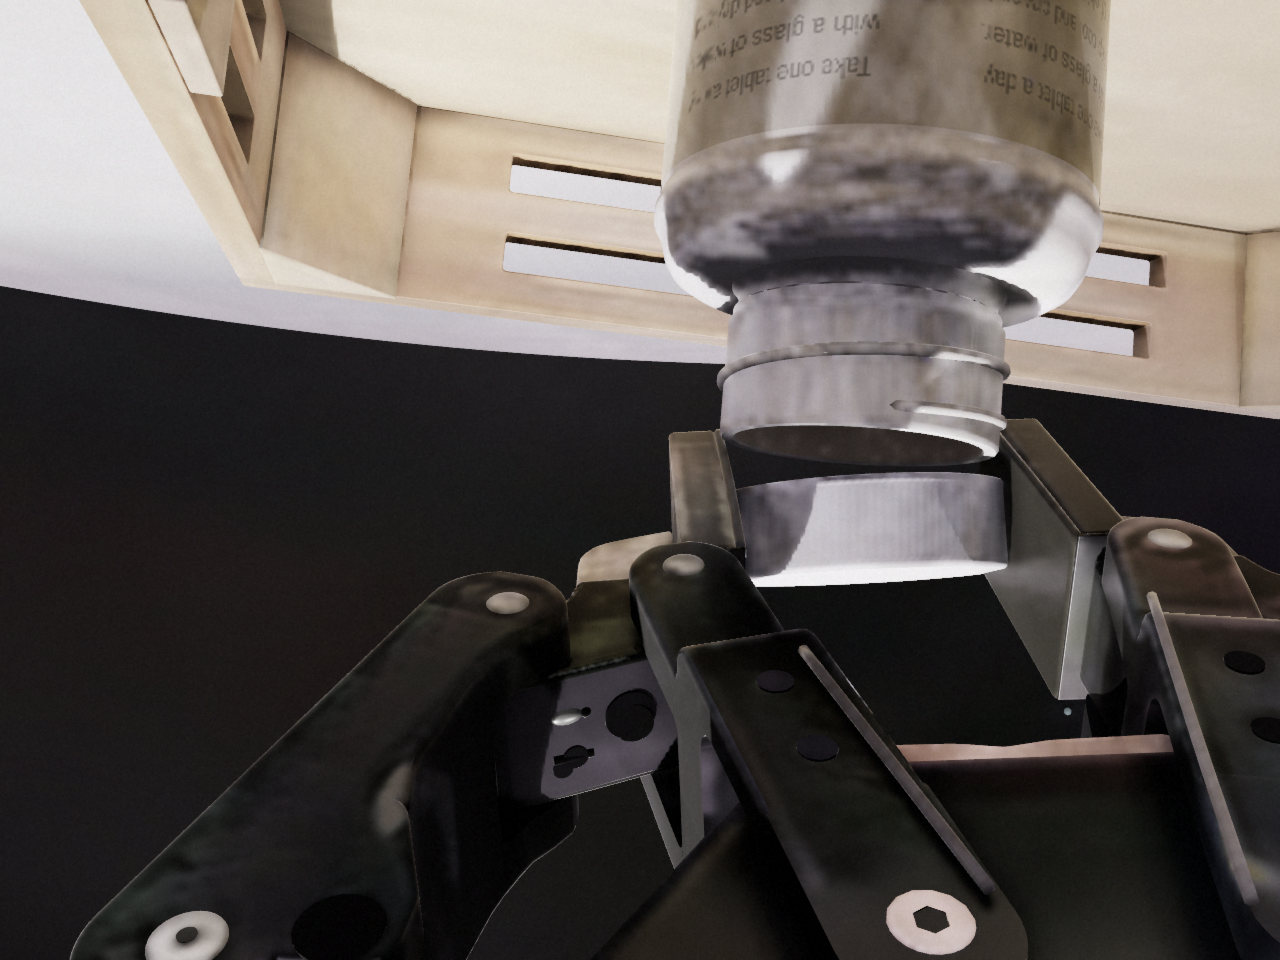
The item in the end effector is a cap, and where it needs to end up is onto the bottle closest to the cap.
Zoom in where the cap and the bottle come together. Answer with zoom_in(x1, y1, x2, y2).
zoom_in(610, 260, 1100, 750)
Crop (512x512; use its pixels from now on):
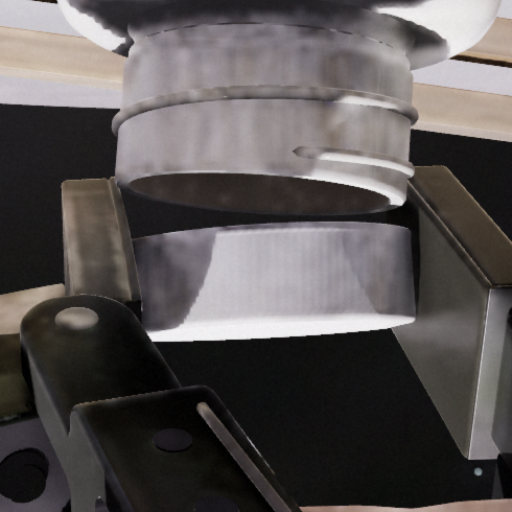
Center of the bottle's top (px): (257, 195)
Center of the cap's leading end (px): (254, 244)
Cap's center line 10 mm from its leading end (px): (259, 320)
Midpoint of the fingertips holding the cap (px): (248, 239)
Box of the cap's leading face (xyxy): [101, 221, 413, 262]
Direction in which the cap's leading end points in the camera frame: [-0.04, -0.99, 0.14]
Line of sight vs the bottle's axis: 81.6°
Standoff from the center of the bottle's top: 4.6 mm
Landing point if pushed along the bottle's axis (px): (257, 209)
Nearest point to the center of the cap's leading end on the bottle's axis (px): (254, 232)
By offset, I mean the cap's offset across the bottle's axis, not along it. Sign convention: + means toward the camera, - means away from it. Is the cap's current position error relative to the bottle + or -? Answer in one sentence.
The error is -.
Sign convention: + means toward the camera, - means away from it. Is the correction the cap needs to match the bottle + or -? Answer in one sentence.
The correction is +.
